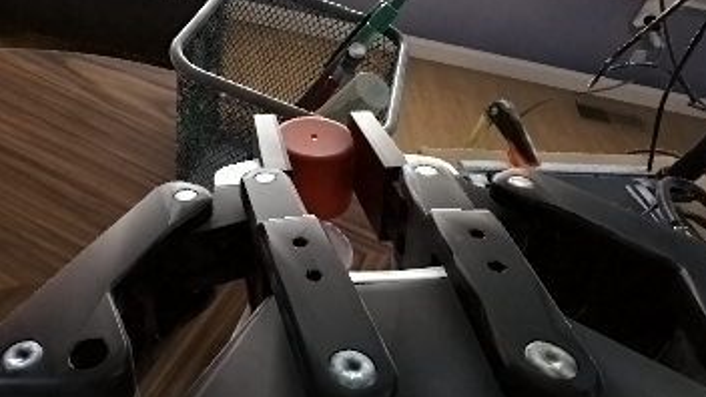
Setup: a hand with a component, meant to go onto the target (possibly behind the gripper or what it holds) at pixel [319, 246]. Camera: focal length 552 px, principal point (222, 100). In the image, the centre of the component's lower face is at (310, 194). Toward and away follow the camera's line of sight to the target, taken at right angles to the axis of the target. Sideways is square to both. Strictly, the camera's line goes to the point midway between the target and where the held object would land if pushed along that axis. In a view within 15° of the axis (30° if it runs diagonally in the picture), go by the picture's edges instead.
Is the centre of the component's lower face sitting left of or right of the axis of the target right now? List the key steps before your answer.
Bottom at (310, 194), target at (319, 246)
Gap along the axis ≈ 18.7 mm
Pushed straight on, it lands at (292, 229)
Its miss has a component of 32.2 px left
Scale that way ≈ 3.07 px/mm
Offset = 32.2 / 3.07 = 10.5 mm
=> left
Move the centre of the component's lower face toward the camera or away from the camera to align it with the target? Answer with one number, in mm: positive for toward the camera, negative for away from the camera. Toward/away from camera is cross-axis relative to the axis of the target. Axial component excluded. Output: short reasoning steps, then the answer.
Bottom at (310, 194), target at (319, 246)
Gap along the axis ≈ 18.7 mm
Pushed straight on, it lands at (292, 229)
Its miss has a component of 1.7 px away from the camera
Scale that way ≈ 2.29 px/mm
Offset = 1.7 / 2.29 = 0.7 mm
=> +0.7
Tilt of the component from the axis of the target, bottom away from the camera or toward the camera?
toward
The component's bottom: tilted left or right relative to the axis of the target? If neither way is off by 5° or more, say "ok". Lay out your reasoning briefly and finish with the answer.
Bottom at (310, 194)
20 mm back along its center line: (314, 141)
If it were straight, that would be at (331, 151)
The difference has a component of 20.6 px left
At about 3.43 px/mm, that's 20.6 / 3.43 = 6.0 mm
Its top leans asin(6.0 / 20) = 17° that way, so its bottom points right
=> right
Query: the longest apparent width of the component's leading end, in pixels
84
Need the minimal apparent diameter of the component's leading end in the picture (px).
51
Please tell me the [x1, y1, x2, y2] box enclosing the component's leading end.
[268, 170, 352, 222]
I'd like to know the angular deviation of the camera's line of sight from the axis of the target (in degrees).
40
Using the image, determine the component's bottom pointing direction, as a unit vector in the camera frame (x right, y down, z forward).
[0.01, 0.88, 0.47]
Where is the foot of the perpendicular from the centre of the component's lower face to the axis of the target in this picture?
(339, 212)
